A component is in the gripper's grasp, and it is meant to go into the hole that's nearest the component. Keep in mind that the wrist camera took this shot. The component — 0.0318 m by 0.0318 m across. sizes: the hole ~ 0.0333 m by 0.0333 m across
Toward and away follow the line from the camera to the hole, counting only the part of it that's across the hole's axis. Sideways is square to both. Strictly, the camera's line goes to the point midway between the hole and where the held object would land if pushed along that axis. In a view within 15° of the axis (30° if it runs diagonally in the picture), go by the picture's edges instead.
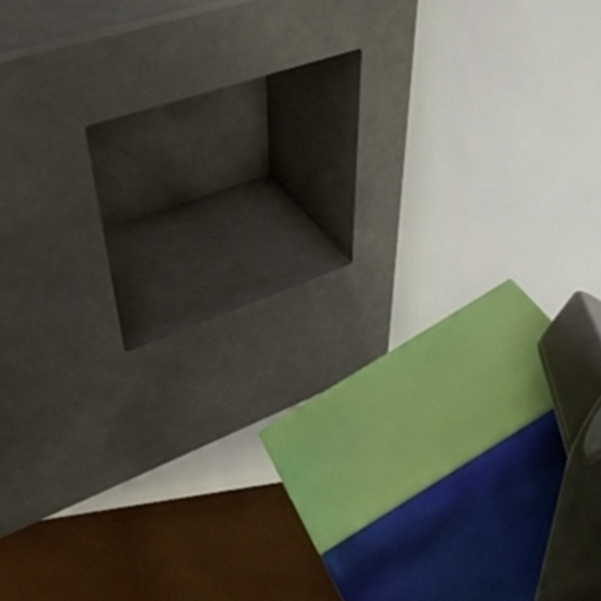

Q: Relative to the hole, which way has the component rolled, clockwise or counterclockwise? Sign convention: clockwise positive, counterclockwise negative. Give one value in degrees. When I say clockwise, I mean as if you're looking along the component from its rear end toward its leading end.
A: -20

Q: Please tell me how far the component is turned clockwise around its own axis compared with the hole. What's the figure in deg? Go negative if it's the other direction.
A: -20

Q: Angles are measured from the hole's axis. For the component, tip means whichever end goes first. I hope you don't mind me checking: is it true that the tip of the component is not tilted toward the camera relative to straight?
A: Yes

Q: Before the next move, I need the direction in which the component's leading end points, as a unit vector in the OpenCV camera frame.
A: [-0.44, -0.56, 0.70]

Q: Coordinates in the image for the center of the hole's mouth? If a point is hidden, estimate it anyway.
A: [239, 205]

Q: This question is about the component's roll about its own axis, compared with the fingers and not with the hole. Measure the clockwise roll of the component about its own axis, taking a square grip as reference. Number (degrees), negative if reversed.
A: 31

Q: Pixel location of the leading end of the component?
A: [434, 442]

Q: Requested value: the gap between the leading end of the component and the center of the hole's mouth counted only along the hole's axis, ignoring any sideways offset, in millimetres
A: 33.7 mm

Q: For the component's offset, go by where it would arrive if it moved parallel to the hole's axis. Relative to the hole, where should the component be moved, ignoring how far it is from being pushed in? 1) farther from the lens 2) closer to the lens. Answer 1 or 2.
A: 2

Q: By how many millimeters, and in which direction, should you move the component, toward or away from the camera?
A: 14.9 mm toward the camera

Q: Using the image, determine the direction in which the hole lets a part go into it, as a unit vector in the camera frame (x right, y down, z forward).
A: [-0.60, -0.64, 0.48]

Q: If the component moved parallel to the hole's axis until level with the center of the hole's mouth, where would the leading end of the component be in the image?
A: [285, 272]

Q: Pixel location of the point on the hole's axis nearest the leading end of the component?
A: [398, 385]
